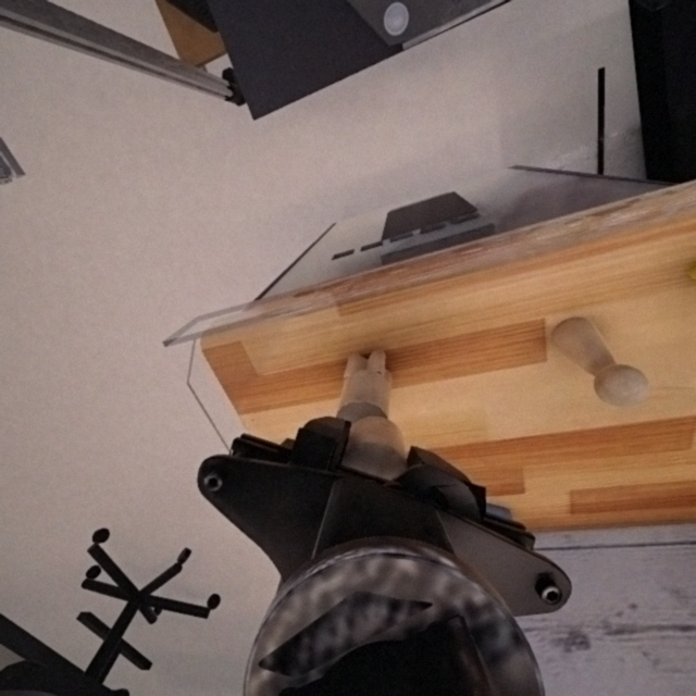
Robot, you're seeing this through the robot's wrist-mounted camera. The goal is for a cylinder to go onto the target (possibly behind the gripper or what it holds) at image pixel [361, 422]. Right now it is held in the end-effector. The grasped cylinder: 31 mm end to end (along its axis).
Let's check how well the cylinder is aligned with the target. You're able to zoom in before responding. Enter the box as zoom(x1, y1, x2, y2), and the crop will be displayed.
zoom(280, 370, 440, 530)
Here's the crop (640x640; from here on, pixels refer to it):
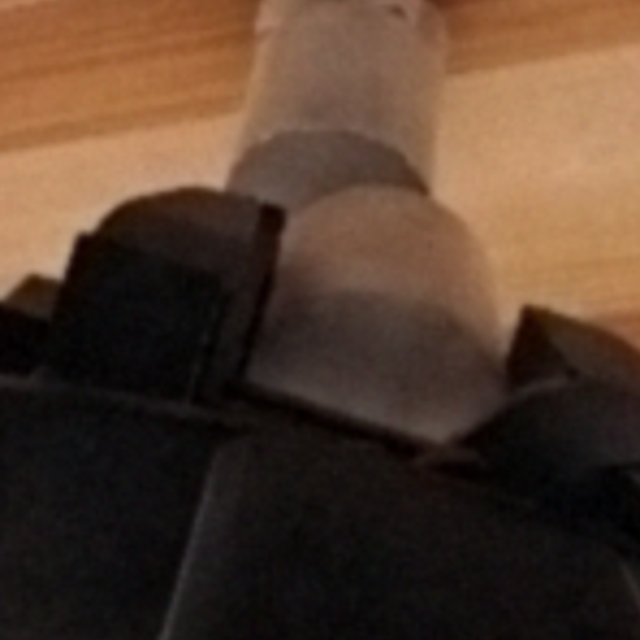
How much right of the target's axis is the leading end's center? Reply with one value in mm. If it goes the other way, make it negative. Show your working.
Leading end at (380, 292), target at (327, 211)
Gap along the axis ≈ 13.4 mm
Pushed straight on, it lands at (387, 219)
Its miss has a component of 59.8 px right
Scale that way ≈ 7.48 px/mm
Offset = 59.8 / 7.48 = 8.0 mm
So: 8.0
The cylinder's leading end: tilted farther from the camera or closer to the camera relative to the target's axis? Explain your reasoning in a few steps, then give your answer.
Leading end at (380, 292)
20 mm back along its center line: (373, 372)
If it were straight, that would be at (368, 422)
The difference has a component of 41.7 px closer to the camera
At about 6.28 px/mm, that's 41.7 / 6.28 = 6.6 mm
Its tail end leans asin(6.6 / 20) = 19° that way, so its leading end points farther from the camera
So: Farther
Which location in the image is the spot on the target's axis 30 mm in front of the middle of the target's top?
(301, 388)
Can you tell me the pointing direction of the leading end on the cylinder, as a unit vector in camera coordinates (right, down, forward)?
[0.12, -0.17, 0.98]
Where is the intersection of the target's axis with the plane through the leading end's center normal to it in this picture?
(317, 283)
